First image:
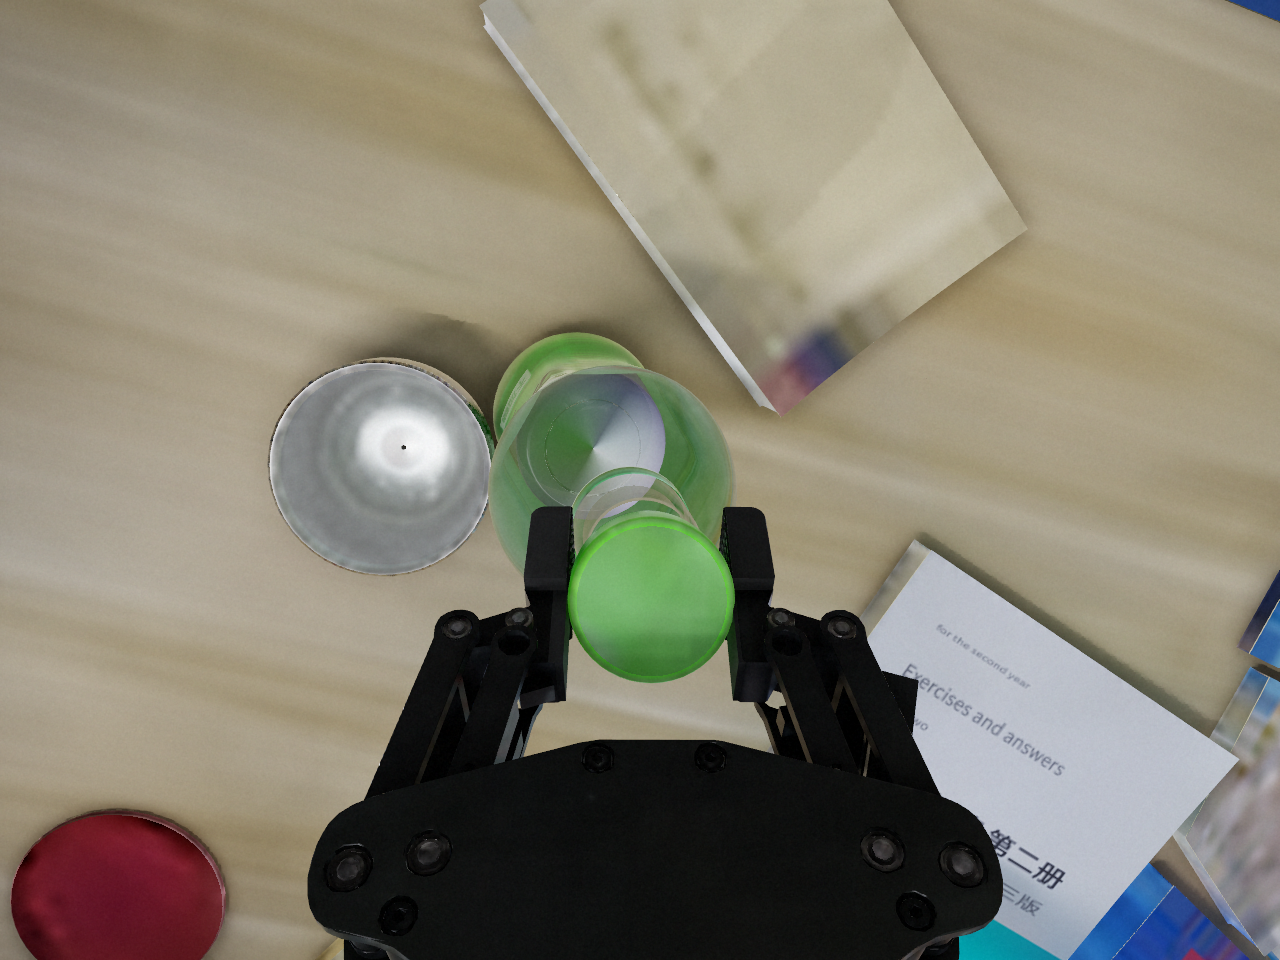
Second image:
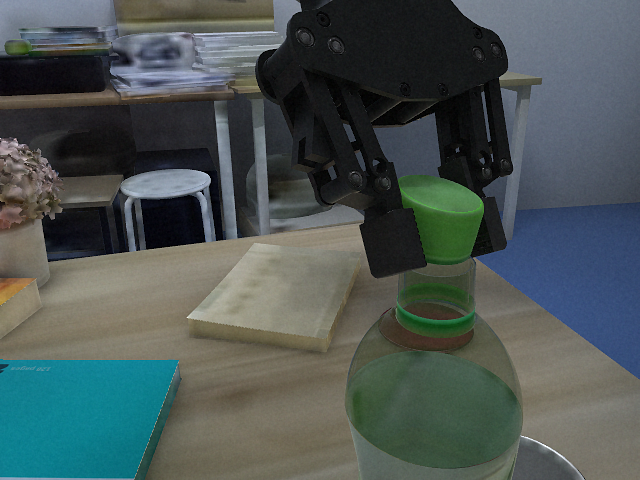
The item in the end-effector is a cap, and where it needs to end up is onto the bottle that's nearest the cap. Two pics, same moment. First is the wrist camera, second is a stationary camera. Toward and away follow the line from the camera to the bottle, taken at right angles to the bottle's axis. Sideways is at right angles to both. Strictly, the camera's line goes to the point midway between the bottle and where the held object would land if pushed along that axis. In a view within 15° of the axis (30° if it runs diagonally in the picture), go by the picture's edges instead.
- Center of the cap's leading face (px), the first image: (647, 587)
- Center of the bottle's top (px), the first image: (641, 553)
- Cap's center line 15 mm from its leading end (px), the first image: (649, 597)
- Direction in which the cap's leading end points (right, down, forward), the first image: [-0.01, 0.01, 1.00]
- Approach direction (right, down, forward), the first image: [-0.11, -0.20, 0.97]
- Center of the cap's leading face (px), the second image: (425, 240)
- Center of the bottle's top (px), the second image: (437, 261)
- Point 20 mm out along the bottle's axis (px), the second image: (441, 203)
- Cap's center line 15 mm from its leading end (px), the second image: (438, 200)
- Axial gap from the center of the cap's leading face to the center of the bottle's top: 6 mm
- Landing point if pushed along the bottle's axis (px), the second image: (424, 256)
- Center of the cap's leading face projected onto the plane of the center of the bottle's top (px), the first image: (644, 579)
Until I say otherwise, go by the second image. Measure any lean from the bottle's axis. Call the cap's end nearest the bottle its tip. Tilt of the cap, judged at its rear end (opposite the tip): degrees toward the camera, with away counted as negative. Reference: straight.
4°
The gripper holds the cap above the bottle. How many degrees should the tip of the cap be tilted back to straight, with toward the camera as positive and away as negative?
+4°
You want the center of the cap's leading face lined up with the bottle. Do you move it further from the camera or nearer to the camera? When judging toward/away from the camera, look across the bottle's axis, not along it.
Nearer
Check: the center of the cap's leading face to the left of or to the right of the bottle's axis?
Left
